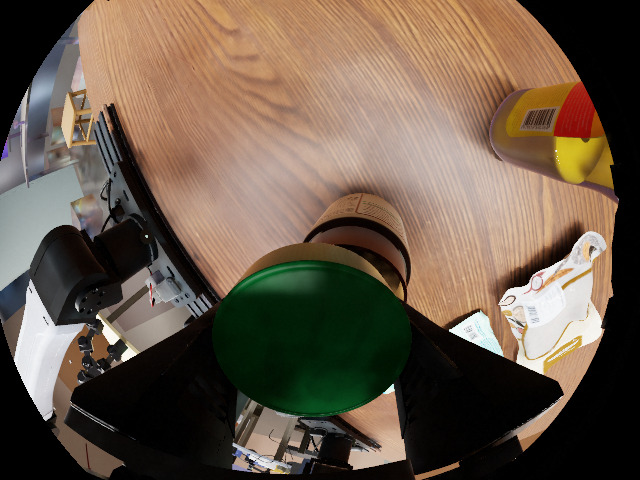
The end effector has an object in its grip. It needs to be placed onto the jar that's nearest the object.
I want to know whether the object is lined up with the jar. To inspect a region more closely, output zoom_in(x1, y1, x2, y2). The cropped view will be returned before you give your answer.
zoom_in(200, 180, 480, 460)
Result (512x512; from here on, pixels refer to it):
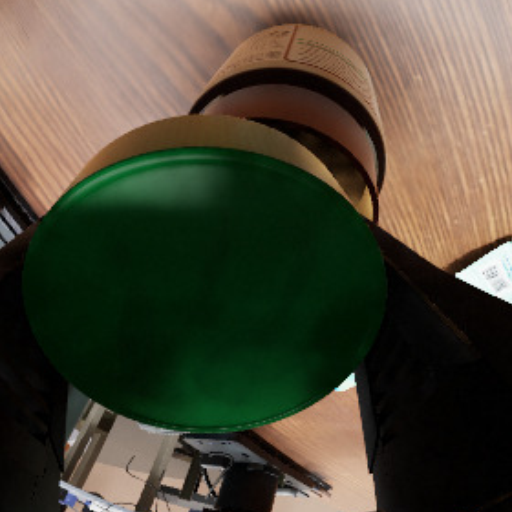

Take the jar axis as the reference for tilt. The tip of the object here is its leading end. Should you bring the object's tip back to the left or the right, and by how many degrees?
The right, 12°

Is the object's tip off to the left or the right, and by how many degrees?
The left, 12°

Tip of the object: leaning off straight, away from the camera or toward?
Away

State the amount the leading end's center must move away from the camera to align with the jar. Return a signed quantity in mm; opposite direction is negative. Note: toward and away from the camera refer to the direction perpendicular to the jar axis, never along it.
+1.3

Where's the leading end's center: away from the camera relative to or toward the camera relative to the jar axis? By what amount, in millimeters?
1.3 mm toward

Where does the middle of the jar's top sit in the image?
(267,216)

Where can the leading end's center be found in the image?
(205,263)

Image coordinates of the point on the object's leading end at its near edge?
(236,117)

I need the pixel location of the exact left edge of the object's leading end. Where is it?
(59,223)

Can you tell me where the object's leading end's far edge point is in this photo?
(181,365)

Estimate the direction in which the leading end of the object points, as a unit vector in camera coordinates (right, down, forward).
[-0.02, -0.18, 0.98]

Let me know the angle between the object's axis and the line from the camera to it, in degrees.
32

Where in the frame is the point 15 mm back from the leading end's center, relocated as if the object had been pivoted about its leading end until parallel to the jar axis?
(183,314)

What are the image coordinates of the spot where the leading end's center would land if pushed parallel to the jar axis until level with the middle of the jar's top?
(229,201)

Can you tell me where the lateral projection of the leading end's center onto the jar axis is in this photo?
(249,281)
